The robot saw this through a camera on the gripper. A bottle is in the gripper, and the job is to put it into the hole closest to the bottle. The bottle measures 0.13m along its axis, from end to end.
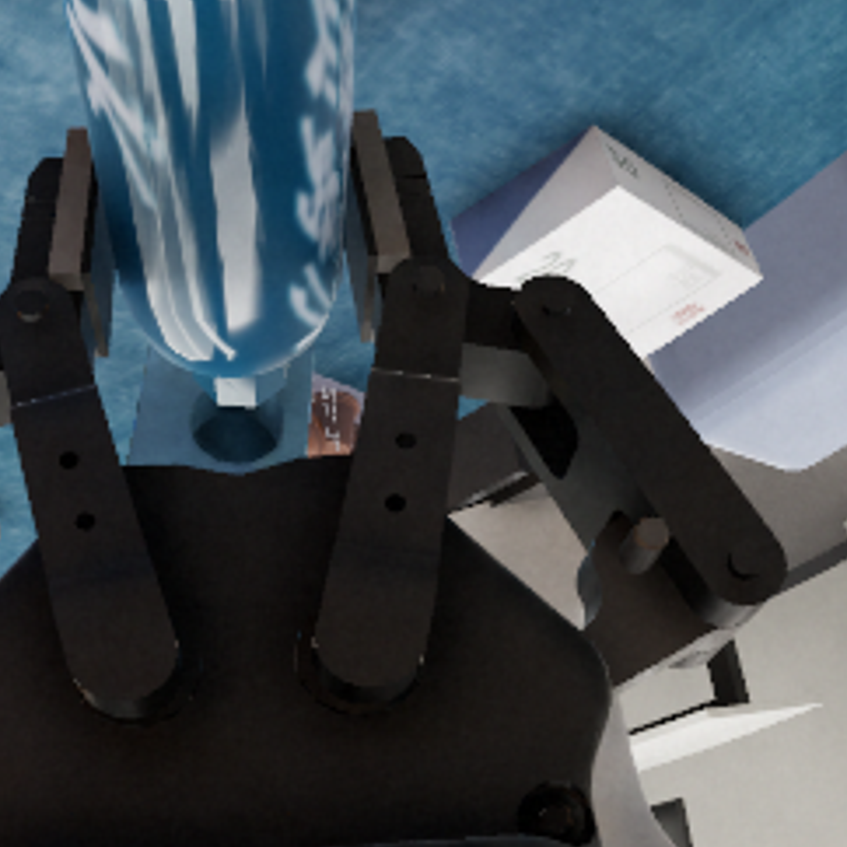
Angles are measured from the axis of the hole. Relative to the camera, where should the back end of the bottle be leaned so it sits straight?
Away from the camera
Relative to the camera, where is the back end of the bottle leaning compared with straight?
Toward the camera
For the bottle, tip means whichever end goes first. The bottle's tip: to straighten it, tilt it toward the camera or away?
Toward, by 2°.
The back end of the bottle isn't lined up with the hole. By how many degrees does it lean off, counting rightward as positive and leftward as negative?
-6°
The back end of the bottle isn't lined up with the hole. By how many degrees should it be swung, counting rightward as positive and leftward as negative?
+6°
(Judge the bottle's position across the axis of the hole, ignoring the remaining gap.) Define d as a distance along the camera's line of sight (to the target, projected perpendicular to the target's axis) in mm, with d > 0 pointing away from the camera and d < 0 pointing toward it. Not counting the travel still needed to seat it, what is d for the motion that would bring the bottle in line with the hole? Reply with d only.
-3
